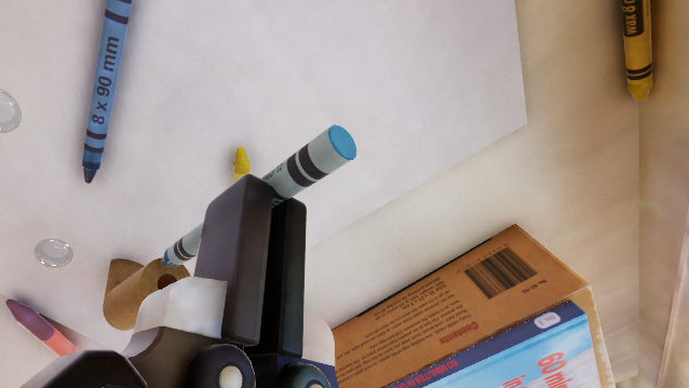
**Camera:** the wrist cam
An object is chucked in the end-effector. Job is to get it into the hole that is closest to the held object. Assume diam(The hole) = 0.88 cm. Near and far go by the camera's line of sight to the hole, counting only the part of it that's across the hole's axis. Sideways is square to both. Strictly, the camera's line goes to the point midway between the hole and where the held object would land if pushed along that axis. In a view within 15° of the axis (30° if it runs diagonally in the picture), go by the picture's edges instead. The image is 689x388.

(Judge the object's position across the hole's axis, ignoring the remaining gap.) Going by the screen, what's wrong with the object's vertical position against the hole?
It's high

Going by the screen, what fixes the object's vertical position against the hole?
Bring it lower

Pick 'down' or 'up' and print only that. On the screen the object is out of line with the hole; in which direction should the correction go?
down
